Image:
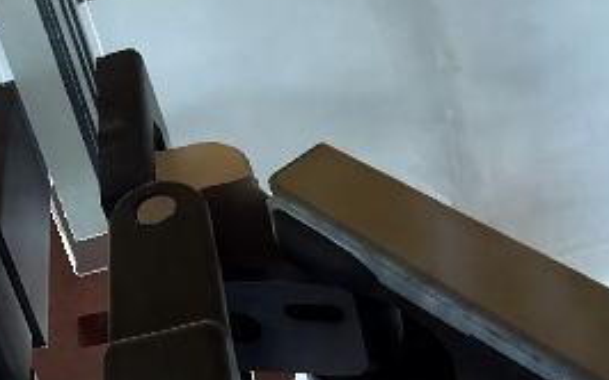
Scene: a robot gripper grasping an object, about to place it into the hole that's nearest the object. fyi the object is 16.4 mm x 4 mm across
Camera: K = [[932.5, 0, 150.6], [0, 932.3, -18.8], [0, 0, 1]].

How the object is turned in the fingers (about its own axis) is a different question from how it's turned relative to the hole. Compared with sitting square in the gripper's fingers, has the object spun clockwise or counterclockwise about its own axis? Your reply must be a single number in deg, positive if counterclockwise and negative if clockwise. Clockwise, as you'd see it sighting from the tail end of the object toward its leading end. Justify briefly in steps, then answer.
Across its leading end, its midline runs from (76, 271) to (166, 246)
Square in the fingers, that would run from (76, 270) to (166, 247)
So it's rolled about 2° counterclockwise
=> 2
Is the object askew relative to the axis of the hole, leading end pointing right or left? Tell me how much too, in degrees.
Right, 2°
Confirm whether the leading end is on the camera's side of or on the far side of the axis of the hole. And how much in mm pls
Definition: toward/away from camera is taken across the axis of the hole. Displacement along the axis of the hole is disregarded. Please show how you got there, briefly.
Leading end at (121, 258), hole at (129, 322)
Gap along the axis ≈ 6.8 mm
Pushed straight in, it lands at (127, 279)
Its miss has a component of 40.6 px away from the camera
Scale that way ≈ 5.05 px/mm
Offset = 40.6 / 5.05 = 8.0 mm
=> Far side, 8.0 mm
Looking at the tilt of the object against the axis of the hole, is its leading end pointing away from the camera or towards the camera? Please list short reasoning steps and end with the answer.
Leading end at (121, 258)
50 mm back along its center line: (35, 15)
If it were straight, that would be at (60, 62)
The difference has a component of 62.1 px away from the camera
At about 4.59 px/mm, that's 62.1 / 4.59 = 13.5 mm
Its tail end leans asin(13.5 / 50) = 16° that way, so its leading end points towards the camera
=> Towards
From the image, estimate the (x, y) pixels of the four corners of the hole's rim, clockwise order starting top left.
(76, 317), (178, 296), (184, 327), (78, 348)
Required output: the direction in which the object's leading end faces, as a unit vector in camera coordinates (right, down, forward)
[0.25, 0.87, 0.43]
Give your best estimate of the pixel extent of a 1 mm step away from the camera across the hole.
5.2
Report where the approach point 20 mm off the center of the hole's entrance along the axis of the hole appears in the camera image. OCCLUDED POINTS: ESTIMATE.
(108, 258)
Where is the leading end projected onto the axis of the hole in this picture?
(122, 301)
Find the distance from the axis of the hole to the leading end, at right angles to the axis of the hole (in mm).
8.3 mm
